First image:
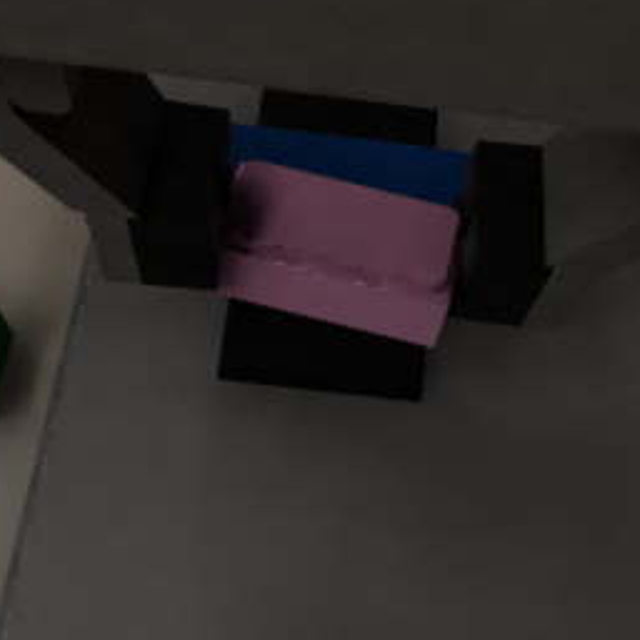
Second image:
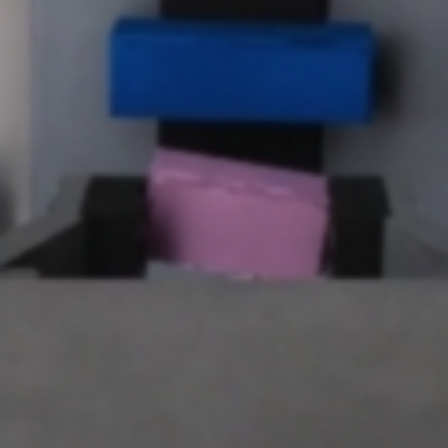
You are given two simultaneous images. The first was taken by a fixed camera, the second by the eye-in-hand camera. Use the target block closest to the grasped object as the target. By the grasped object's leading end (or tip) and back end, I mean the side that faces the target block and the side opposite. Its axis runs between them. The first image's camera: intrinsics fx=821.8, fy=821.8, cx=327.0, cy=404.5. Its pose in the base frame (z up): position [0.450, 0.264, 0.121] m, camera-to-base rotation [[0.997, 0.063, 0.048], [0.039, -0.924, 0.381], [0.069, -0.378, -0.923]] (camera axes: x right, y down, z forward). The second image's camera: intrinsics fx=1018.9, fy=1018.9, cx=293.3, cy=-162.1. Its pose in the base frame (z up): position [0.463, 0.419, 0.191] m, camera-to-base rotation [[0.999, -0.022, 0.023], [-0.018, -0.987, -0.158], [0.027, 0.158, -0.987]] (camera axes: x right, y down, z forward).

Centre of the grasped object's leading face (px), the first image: [334, 275]
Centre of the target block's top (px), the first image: [345, 171]
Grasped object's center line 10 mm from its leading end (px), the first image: [341, 227]
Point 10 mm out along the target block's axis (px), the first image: [351, 126]
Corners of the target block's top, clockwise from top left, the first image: [204, 117], [491, 153], [489, 226], [190, 190]
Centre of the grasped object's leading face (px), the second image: [237, 206]
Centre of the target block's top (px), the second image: [241, 83]
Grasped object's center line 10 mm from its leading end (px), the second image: [236, 229]
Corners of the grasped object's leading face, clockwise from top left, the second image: [157, 147], [333, 178], [316, 264], [141, 234]
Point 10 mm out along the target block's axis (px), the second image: [240, 107]
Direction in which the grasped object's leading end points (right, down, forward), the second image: [-0.04, -0.03, 1.00]
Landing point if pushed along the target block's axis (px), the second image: [238, 195]
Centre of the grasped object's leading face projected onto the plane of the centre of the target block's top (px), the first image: [331, 289]
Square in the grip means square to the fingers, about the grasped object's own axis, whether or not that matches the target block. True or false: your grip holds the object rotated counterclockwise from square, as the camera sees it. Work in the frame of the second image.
False
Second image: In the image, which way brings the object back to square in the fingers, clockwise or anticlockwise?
anticlockwise
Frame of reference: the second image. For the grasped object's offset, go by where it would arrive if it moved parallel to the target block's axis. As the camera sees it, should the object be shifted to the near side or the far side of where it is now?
the near side
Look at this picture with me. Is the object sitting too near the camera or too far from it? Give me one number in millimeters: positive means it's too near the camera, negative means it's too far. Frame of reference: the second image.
-21 mm
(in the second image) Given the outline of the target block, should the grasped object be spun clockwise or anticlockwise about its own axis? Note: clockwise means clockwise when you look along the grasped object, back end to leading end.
Anticlockwise
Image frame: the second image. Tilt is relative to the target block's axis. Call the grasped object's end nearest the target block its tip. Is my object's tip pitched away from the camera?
Yes.
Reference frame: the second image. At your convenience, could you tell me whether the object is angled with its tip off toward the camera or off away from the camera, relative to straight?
Away
